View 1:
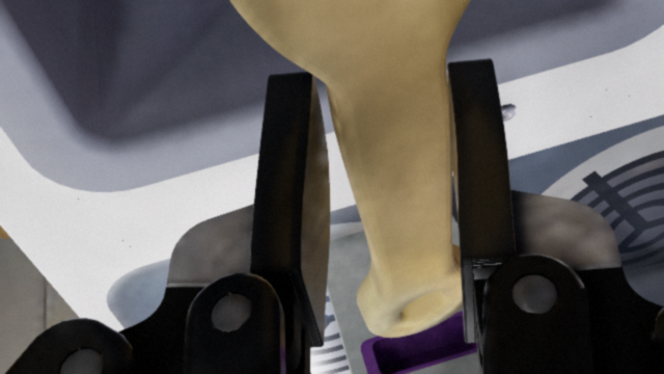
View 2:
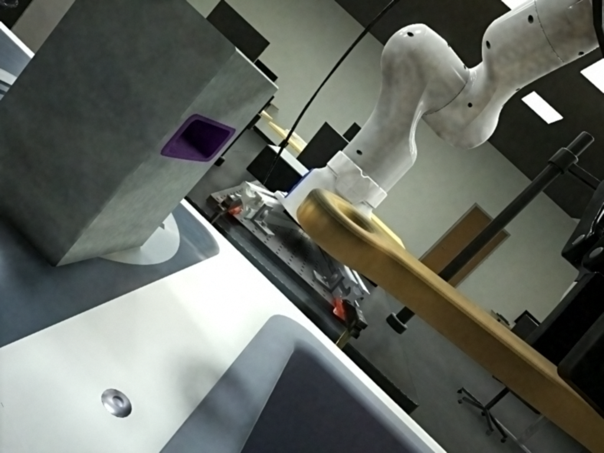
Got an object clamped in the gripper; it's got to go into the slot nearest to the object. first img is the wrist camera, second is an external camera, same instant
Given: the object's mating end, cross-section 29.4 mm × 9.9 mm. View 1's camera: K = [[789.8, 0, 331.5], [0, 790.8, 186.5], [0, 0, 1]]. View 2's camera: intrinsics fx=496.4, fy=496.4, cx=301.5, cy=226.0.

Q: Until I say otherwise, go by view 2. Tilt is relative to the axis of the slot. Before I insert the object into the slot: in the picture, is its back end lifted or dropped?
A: Lifted

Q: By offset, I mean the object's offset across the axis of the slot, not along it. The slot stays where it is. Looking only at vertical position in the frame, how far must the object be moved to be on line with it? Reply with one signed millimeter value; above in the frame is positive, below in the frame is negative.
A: -8.3 mm

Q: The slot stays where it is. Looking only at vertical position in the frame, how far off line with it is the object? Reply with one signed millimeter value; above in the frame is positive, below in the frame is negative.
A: +8.3 mm

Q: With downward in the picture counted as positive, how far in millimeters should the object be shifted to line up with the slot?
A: +8.3 mm

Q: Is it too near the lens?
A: No

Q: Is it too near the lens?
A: No
